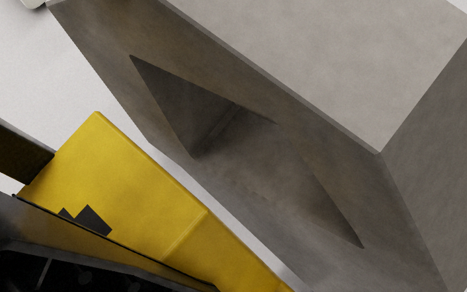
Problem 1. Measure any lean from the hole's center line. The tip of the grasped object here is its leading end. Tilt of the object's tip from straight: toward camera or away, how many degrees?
Toward, 11°
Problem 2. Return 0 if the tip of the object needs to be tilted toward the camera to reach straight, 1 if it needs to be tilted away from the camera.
1
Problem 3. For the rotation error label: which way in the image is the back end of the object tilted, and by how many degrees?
Left, 3°
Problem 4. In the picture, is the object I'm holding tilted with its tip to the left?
No
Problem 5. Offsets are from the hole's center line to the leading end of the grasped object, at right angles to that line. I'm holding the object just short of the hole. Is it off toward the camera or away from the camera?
It's off away from the camera.
